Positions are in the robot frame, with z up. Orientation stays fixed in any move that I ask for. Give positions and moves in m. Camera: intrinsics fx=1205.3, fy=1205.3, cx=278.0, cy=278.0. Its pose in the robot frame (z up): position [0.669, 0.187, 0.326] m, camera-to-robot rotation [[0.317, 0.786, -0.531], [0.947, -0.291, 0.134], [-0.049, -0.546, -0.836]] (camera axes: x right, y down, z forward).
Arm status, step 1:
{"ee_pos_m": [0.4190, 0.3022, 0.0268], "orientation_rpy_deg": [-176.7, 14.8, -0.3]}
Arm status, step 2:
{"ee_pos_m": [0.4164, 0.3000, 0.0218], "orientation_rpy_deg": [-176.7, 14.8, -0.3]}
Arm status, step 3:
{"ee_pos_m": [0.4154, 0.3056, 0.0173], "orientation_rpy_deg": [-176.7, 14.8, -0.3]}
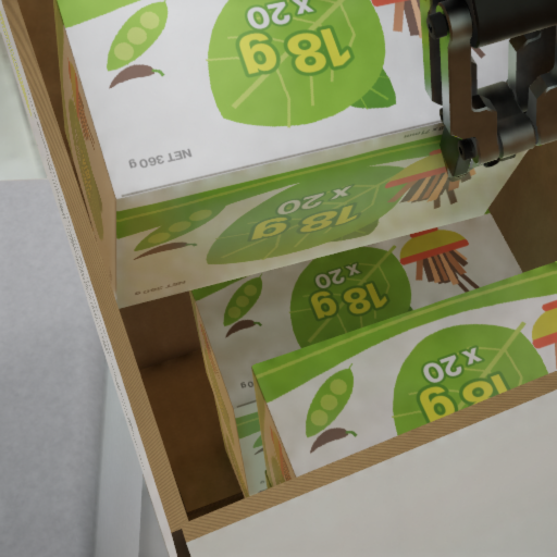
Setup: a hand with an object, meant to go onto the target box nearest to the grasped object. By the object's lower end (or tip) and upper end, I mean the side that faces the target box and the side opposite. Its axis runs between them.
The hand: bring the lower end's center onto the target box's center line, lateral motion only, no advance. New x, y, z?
[0.4172, 0.3390, 0.0173]
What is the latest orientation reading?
[-176.7, 14.8, -0.3]
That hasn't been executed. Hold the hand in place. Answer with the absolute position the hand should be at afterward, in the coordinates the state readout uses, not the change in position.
[0.4154, 0.3056, 0.0173]
